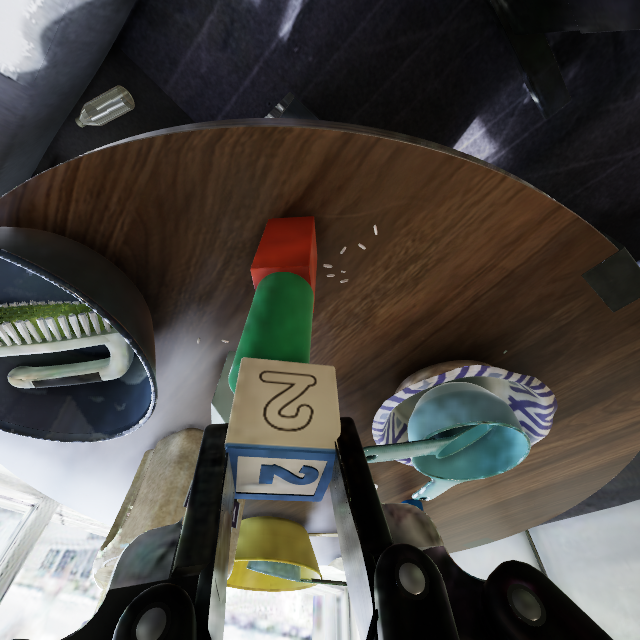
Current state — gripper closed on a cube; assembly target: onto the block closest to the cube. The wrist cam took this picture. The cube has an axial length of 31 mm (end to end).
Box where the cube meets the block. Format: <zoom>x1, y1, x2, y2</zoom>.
<zoom>200, 290, 390, 480</zoom>
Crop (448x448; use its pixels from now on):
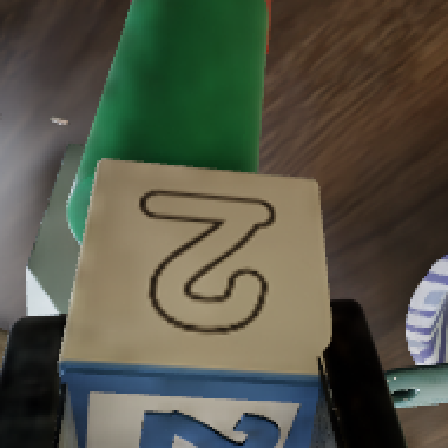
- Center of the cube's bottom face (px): (198, 235)
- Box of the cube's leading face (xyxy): [91, 154, 319, 301]
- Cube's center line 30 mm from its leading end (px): (187, 434)
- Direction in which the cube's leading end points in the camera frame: [-0.04, -0.64, 0.77]
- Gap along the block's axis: 2 mm
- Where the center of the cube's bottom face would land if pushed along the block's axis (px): (200, 222)
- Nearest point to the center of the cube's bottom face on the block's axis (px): (157, 242)

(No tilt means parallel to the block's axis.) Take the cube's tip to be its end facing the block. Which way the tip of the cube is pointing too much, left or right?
It points too much to the left.

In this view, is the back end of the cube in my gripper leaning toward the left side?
No

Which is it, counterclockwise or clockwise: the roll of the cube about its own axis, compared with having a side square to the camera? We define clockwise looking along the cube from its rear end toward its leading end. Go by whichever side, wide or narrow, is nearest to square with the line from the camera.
Clockwise

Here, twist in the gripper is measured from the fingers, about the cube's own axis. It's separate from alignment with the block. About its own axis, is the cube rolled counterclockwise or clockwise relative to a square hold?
Clockwise

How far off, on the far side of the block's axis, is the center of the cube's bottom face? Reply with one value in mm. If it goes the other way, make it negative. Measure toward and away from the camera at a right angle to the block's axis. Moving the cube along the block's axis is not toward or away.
-3

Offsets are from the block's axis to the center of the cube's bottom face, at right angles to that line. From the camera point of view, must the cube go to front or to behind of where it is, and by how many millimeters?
To behind, 3 mm
